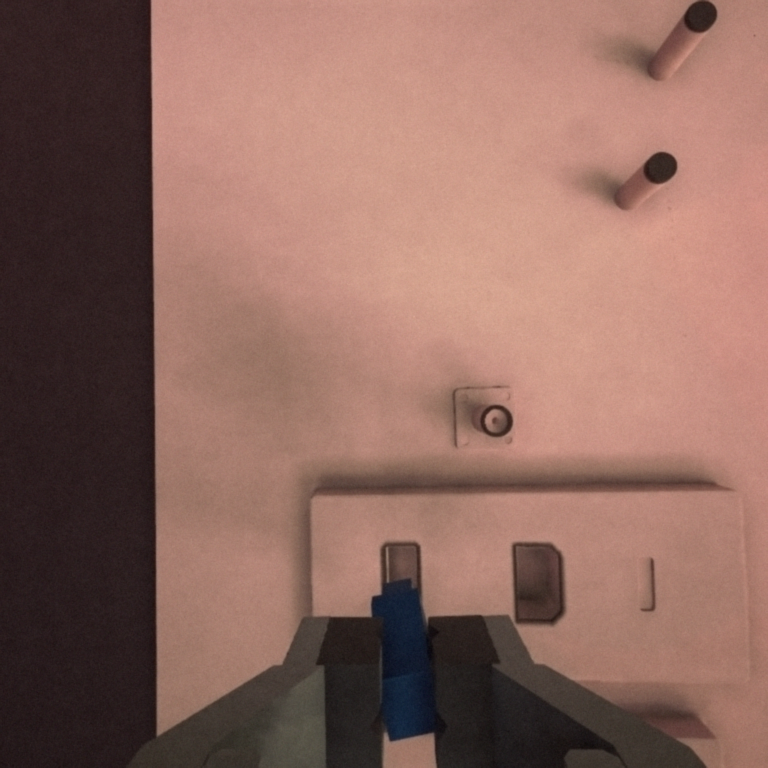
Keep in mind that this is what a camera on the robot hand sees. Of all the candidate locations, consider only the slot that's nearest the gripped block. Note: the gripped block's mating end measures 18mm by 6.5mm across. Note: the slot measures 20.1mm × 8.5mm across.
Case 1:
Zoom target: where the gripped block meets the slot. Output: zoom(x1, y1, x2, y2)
zoom(280, 498, 550, 768)
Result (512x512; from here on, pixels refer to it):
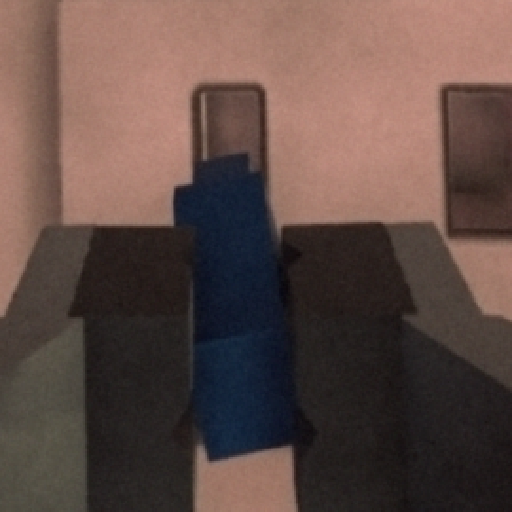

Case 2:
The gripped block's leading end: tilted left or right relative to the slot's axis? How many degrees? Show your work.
Leading end at (240, 233)
20 mm back along its center line: (245, 346)
If it were straight, that would be at (239, 349)
The difference has a component of 5.5 px right
At about 11.21 px/mm, that's 5.5 / 11.21 = 0.5 mm
Its rear end leans asin(0.5 / 20) = 1° that way, so its leading end points left
Final answer: Left, 1 degree

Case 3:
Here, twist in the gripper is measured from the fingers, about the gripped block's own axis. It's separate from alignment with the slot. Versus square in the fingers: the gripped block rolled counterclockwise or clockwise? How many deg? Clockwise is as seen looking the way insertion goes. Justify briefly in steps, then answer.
Across its leading end, its midline runs from (213, 240) to (267, 227)
Square in the fingers, that would run from (212, 234) to (268, 233)
So it's rolled about 13° counterclockwise
Final answer: Counterclockwise, 13 degrees

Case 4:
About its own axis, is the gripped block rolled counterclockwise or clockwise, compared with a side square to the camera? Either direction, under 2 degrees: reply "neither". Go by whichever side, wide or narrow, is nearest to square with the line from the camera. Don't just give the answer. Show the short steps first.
Across its leading end, its midline runs from (213, 240) to (267, 227)
Square to the camera, that would run from (212, 234) to (268, 232)
So it's rolled about 12° counterclockwise
Final answer: Counterclockwise

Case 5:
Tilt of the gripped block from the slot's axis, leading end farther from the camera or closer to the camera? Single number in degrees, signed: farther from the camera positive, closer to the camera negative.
1

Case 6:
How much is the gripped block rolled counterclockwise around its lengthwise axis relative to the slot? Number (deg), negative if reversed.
13

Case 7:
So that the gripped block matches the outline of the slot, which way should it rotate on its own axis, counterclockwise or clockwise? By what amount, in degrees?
Clockwise, 13 degrees

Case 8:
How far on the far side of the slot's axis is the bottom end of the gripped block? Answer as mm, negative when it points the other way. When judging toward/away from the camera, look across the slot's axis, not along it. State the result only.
-3.3

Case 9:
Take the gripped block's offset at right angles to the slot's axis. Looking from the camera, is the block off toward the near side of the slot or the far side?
Near side
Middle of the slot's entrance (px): (231, 161)
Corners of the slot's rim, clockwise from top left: (200, 92), (258, 91), (262, 231), (203, 231)
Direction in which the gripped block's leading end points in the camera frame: [0.03, 0.04, 1.00]
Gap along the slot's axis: 26.4 mm
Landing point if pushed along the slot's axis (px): (240, 139)
